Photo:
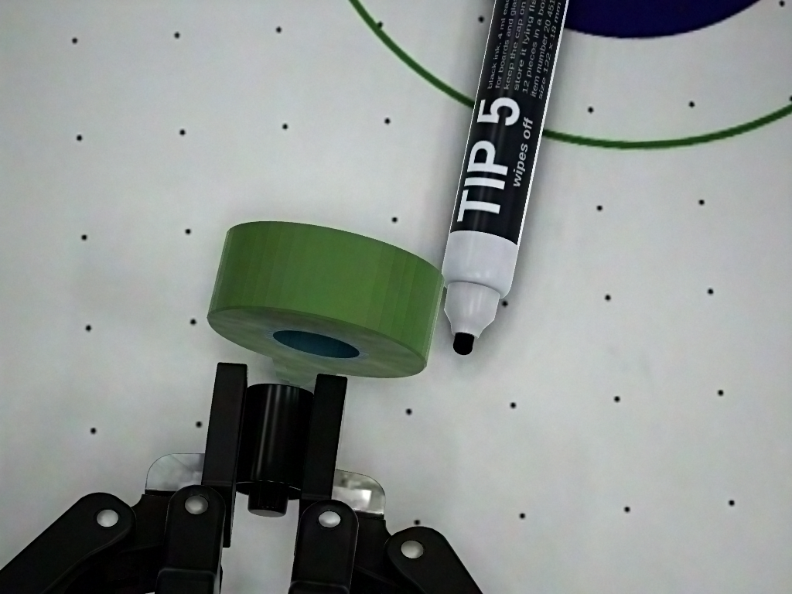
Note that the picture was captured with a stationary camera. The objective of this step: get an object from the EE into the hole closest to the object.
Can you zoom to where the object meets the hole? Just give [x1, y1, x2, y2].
[150, 250, 490, 590]
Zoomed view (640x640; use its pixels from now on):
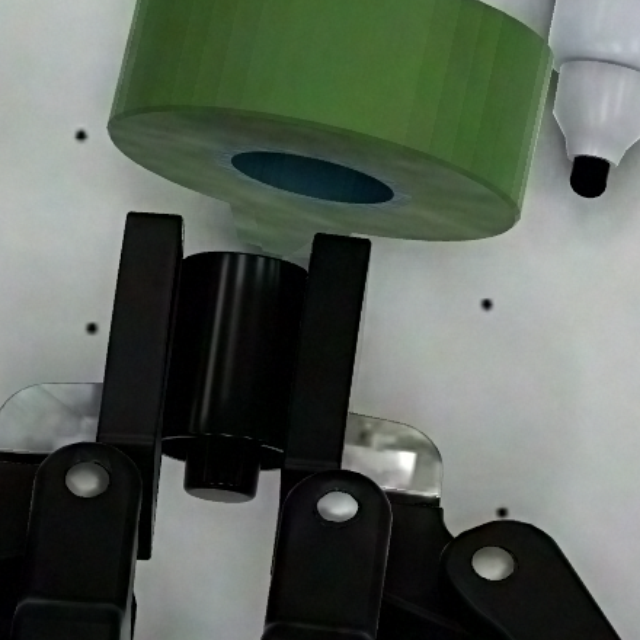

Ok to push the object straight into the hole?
No. Swing the object's back end 6° left, pivoting on its leading end. Shift the object 5.4 mm right and 1.3 mm away from the camera. Then push it straight in.
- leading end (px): (246,268)
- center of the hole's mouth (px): (312,177)
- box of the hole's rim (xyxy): [230, 151, 393, 203]
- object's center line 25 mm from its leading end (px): (222,470)
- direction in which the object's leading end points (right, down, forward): [0.11, -0.96, 0.27]
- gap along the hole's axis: 13.0 mm
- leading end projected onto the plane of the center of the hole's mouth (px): (269,165)
